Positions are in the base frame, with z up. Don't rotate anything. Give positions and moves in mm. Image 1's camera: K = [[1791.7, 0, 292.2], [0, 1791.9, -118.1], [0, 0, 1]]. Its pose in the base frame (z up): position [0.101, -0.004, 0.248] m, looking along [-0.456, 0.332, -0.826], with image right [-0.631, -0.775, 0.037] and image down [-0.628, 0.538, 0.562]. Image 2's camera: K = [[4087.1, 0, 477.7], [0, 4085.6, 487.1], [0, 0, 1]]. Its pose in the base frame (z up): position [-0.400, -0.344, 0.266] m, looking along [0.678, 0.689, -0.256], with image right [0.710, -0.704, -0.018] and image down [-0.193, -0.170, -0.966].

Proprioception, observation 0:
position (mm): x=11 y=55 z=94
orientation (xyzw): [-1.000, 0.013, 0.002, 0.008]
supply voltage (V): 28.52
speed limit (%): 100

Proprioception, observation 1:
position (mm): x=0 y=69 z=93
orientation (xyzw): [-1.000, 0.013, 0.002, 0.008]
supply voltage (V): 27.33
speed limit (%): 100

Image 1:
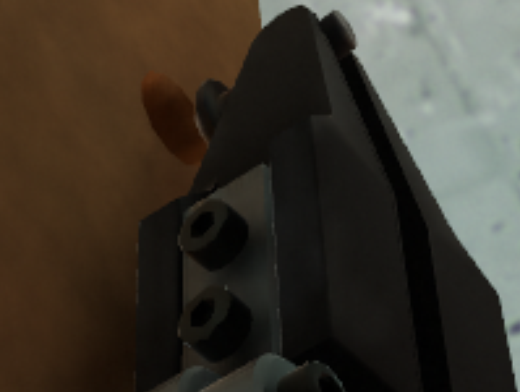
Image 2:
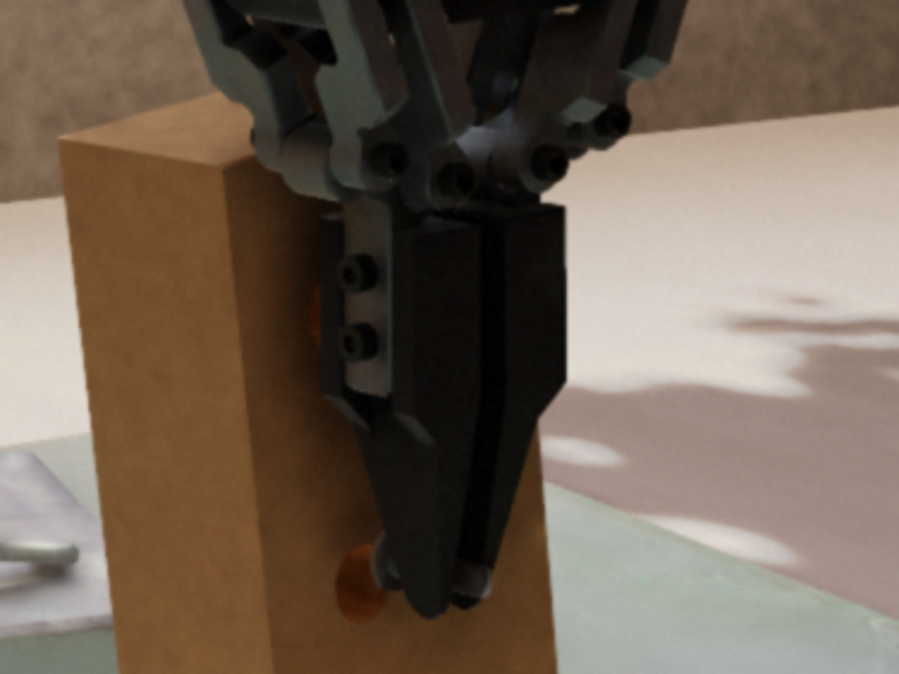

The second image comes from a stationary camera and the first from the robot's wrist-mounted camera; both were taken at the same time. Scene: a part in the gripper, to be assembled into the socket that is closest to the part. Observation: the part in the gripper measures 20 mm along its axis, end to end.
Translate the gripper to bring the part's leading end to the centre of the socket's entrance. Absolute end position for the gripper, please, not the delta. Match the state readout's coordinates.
x=0 y=74 z=88
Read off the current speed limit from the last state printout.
100%
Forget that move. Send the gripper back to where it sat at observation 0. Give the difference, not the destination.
x=11 y=-14 z=1
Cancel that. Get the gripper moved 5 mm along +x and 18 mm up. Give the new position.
x=5 y=69 z=111
